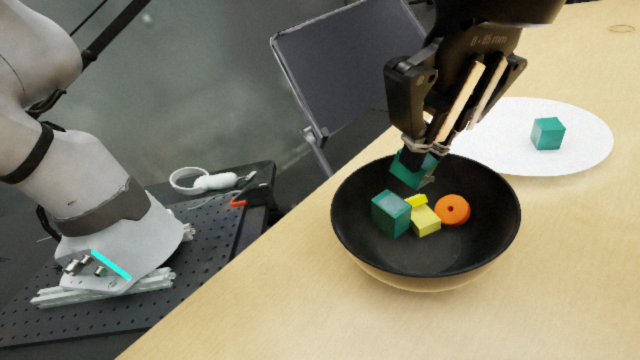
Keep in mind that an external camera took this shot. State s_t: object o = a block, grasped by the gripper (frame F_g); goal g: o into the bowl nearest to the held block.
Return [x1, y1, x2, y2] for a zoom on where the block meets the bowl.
[240, 30, 570, 360]
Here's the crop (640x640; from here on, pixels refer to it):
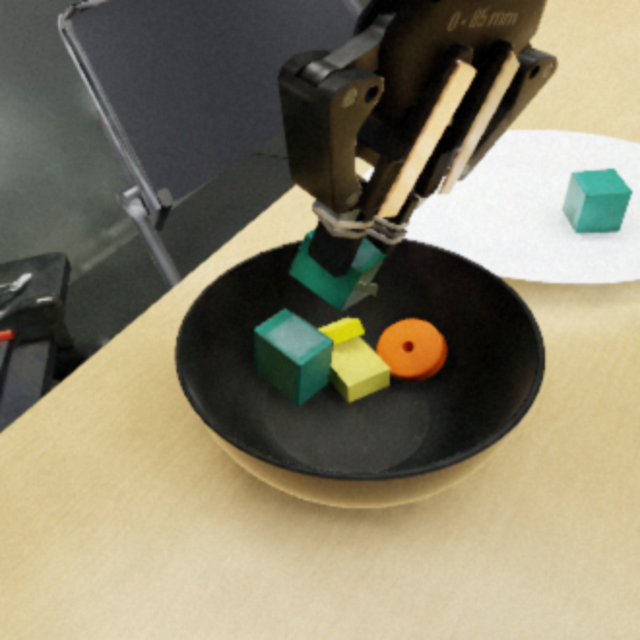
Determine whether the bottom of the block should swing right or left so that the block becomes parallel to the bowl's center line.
right
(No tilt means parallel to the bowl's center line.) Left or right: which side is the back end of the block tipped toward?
Right
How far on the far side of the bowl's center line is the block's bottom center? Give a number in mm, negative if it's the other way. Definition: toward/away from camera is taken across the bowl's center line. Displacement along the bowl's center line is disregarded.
23.3
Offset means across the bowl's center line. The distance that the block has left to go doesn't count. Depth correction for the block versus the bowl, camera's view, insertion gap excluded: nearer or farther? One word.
nearer
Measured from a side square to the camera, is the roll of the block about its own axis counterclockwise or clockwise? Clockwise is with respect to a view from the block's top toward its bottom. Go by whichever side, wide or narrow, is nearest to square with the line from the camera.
clockwise
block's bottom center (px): (326, 283)
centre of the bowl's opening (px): (338, 327)
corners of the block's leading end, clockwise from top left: (287, 274), (314, 255), (366, 292), (340, 313)
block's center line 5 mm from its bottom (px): (330, 276)
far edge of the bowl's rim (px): (331, 237)
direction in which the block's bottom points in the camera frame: [-0.14, 0.68, 0.72]
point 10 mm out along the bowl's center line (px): (337, 313)
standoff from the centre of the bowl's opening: 11.0 mm
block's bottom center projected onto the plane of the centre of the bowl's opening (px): (327, 298)
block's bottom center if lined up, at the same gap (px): (337, 311)
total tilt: 24 degrees
